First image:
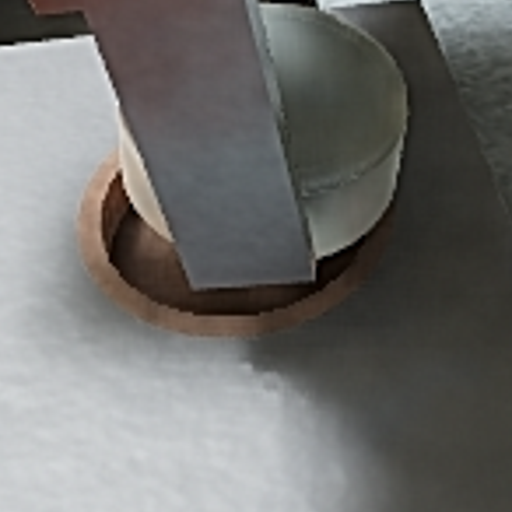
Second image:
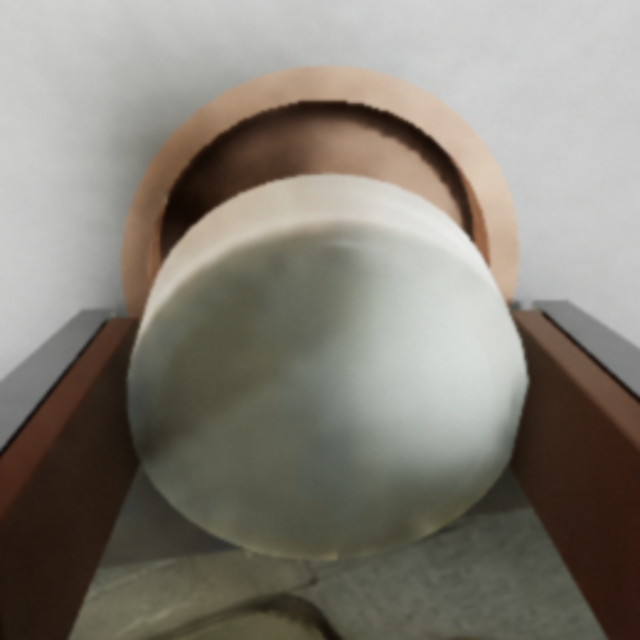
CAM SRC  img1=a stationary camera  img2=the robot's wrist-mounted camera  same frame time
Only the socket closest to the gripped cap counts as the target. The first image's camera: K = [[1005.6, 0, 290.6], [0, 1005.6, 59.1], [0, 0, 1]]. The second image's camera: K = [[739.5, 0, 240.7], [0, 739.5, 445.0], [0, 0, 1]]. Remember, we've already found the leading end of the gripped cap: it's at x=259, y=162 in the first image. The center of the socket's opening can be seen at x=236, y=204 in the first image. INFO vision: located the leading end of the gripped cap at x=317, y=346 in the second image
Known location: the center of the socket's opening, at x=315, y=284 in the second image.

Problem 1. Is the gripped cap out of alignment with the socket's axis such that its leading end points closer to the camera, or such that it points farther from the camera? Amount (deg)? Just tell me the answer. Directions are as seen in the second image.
closer, 6°
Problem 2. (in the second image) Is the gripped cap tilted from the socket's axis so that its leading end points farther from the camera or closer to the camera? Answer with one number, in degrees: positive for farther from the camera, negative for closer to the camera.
-6
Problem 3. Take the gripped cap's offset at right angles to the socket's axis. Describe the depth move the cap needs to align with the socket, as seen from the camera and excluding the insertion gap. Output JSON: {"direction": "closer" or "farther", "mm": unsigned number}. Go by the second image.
{"direction": "closer", "mm": 4.2}
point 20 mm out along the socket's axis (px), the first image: x=225, y=110
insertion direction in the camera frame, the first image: [0.04, 0.77, 0.63]
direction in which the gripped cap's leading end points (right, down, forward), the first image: [-0.06, 0.77, 0.63]
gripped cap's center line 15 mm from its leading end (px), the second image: x=323, y=420
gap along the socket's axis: 9.2 mm
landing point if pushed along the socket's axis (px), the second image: x=315, y=316
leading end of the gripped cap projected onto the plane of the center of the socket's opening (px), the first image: x=263, y=204
